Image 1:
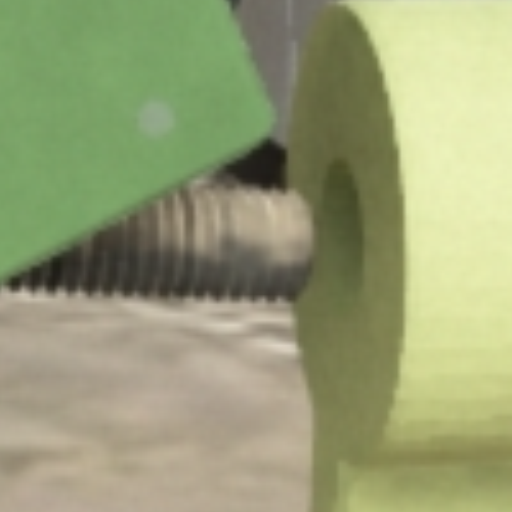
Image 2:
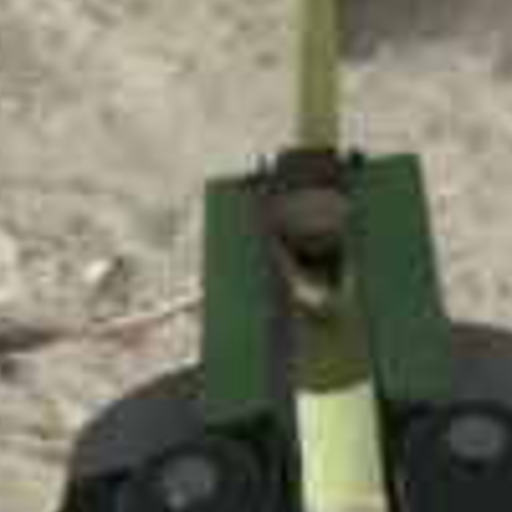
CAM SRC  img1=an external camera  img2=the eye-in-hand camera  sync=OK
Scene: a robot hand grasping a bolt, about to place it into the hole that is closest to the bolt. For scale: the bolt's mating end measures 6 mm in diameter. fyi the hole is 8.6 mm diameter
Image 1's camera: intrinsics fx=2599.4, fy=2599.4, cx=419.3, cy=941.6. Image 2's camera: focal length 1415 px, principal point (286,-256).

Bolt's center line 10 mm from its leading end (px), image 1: (118,239)

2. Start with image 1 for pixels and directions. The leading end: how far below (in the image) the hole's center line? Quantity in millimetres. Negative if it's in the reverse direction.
0.3

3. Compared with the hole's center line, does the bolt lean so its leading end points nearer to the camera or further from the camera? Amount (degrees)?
Further, 2°
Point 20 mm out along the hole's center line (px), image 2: (313,207)
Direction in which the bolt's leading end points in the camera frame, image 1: [0.94, -0.05, 0.33]
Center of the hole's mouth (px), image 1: (341,239)
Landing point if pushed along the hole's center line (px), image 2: (318,288)

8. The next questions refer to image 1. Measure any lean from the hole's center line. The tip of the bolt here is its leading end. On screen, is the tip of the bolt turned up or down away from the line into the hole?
down

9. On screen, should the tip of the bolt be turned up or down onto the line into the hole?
up
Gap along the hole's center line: 2.2 mm
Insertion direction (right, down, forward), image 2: [0.04, 0.73, 0.68]
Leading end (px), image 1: (300,247)
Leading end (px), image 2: (317,280)
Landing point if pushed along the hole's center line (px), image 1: (340,246)
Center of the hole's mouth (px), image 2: (317,291)

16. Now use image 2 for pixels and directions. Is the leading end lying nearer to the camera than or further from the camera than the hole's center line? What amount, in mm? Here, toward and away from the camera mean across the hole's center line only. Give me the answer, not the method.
Further, 0.4 mm
